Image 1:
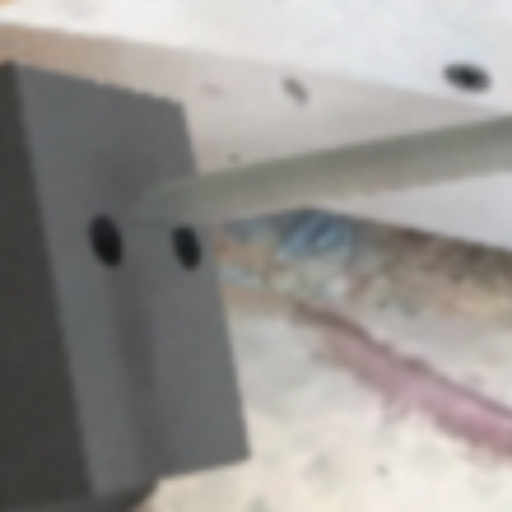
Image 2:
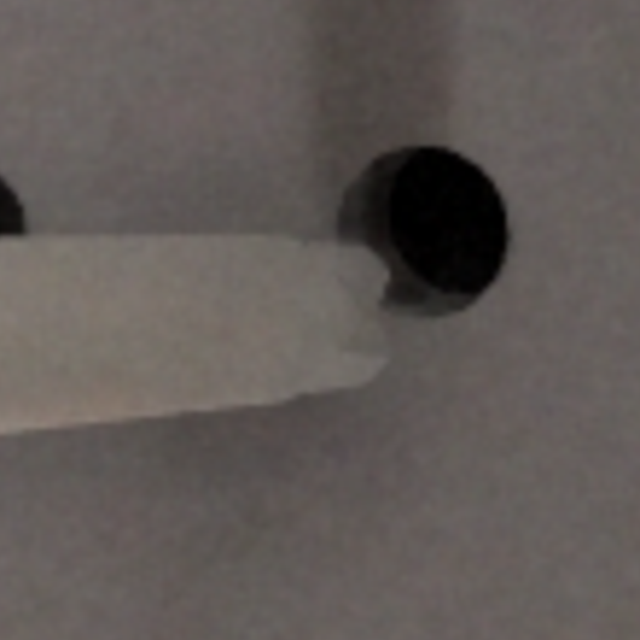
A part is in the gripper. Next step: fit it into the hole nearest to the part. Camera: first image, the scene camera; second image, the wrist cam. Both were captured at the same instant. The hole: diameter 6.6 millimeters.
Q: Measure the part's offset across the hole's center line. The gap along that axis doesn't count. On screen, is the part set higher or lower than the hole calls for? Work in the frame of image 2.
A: lower
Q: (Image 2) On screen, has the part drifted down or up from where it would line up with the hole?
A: Down
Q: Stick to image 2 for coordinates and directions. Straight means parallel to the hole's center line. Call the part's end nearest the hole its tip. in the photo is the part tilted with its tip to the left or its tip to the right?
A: right
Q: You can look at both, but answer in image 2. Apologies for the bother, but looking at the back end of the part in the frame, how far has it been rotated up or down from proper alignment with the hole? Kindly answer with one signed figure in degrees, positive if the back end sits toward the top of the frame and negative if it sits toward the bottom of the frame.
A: +4°
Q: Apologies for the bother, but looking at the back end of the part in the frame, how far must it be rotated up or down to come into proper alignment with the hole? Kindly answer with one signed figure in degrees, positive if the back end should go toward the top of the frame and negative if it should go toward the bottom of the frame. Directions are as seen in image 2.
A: -4°
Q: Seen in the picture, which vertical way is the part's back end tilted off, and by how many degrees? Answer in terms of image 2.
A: Up, 4°
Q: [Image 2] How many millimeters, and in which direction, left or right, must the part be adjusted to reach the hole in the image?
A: 2.0 mm, right
